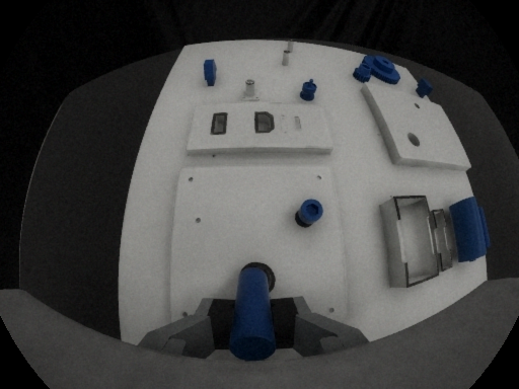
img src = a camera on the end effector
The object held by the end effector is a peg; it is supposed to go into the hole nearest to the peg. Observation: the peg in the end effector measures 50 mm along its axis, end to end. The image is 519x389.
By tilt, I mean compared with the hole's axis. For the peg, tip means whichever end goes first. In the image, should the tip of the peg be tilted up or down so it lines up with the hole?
down
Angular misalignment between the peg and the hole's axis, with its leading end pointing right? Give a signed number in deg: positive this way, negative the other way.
0
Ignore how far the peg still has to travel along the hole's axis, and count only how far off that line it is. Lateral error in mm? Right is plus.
-2.5 mm
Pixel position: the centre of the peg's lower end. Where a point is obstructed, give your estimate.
(252, 279)
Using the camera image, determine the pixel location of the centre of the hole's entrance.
(256, 280)
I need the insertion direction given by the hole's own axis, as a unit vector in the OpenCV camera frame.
[-0.03, 0.37, 0.93]
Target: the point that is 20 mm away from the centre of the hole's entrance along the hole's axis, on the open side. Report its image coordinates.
(257, 282)
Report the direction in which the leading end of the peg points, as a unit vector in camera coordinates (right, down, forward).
[-0.03, -0.12, 0.99]
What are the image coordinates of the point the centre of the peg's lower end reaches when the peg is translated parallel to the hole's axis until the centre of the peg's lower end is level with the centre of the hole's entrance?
(252, 278)
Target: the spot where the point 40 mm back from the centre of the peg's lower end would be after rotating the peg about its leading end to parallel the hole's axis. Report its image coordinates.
(251, 285)
